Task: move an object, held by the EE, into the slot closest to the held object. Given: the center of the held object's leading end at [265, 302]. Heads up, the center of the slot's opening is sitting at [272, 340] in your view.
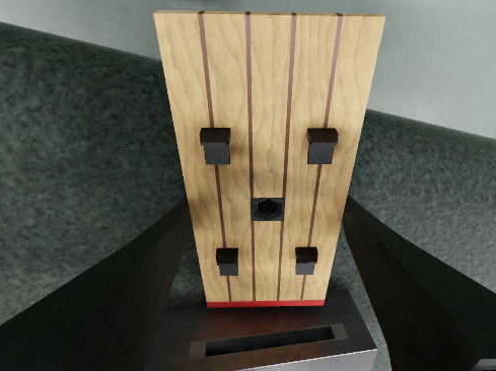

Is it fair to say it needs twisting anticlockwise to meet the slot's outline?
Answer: Yes
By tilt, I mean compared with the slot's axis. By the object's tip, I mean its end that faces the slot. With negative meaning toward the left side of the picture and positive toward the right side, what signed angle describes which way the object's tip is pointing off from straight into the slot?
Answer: +3°
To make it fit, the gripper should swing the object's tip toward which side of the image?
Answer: Left
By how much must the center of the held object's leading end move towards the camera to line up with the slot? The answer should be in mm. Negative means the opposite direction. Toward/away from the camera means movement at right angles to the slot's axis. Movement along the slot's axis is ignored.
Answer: 18.5
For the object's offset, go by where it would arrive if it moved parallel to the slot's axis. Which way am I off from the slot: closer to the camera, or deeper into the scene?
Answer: Deeper into the scene.
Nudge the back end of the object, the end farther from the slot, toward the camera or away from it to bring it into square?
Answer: Away from it
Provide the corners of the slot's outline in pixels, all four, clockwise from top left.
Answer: [205, 342], [330, 326], [335, 338], [205, 356]
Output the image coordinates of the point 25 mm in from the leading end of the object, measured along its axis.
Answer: [266, 280]
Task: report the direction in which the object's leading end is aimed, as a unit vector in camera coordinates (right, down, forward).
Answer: [-0.02, 0.85, 0.52]
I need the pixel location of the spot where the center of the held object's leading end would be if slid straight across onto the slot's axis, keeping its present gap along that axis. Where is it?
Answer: [273, 333]
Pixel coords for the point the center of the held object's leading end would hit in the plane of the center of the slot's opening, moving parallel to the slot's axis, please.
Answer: [265, 309]
